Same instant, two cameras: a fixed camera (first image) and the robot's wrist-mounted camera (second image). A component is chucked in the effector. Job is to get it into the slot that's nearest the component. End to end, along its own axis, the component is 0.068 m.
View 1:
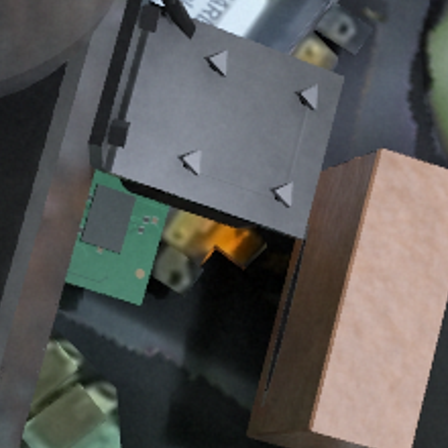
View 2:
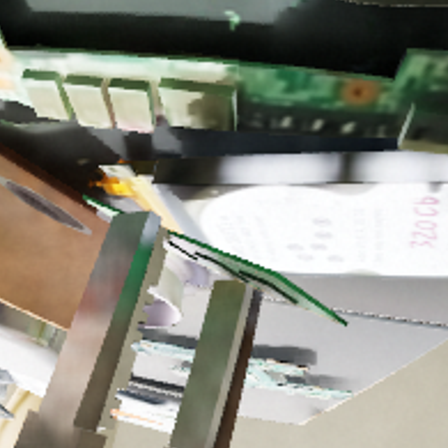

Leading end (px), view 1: (161, 232)
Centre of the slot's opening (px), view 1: (285, 314)
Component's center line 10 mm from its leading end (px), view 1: (113, 216)
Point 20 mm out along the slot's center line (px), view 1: (189, 286)
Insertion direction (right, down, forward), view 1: [0.87, 0.28, 0.40]
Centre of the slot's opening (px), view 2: (46, 207)
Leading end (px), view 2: (122, 221)
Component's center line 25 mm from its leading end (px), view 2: (177, 244)
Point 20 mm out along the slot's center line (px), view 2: (77, 217)
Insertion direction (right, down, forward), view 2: [-0.54, -0.09, 0.83]
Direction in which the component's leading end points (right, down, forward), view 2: [-0.53, -0.15, 0.84]
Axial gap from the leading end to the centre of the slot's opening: 26.8 mm
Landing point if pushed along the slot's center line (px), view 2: (76, 207)
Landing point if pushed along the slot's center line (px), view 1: (289, 271)
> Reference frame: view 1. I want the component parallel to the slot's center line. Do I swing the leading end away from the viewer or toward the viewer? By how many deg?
3° toward
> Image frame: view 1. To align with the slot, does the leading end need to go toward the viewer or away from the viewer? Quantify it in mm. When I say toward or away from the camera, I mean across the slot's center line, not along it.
6.2 mm toward
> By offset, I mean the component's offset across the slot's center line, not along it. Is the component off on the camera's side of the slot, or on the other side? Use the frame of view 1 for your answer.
the other side
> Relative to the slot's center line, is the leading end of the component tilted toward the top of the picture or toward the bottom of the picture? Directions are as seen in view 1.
Down
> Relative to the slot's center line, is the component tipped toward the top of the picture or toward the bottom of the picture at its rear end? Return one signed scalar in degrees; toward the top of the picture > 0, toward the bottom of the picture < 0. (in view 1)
2
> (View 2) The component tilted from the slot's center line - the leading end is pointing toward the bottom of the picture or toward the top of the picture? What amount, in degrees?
4° up
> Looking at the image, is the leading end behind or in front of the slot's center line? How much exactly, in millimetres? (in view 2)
10.1 mm behind
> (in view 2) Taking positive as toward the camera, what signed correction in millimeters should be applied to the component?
+10.1 mm
